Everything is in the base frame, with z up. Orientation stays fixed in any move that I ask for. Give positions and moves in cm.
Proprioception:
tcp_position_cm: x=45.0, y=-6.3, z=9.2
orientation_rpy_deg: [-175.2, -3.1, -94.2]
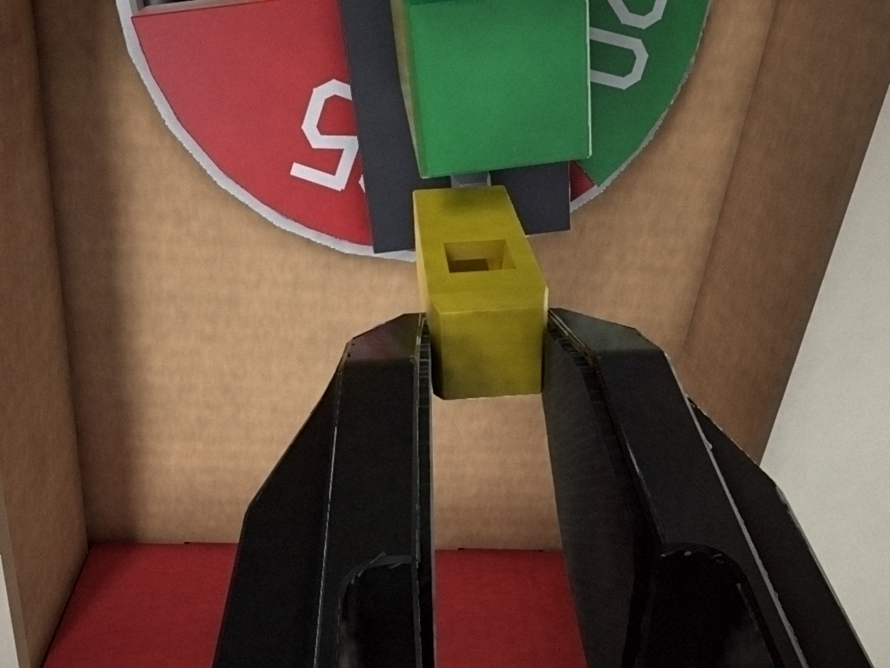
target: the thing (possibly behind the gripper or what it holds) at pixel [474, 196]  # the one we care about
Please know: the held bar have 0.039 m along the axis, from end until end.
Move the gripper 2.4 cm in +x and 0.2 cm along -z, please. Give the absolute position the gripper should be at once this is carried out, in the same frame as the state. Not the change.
x=47.4, y=-6.3, z=9.0
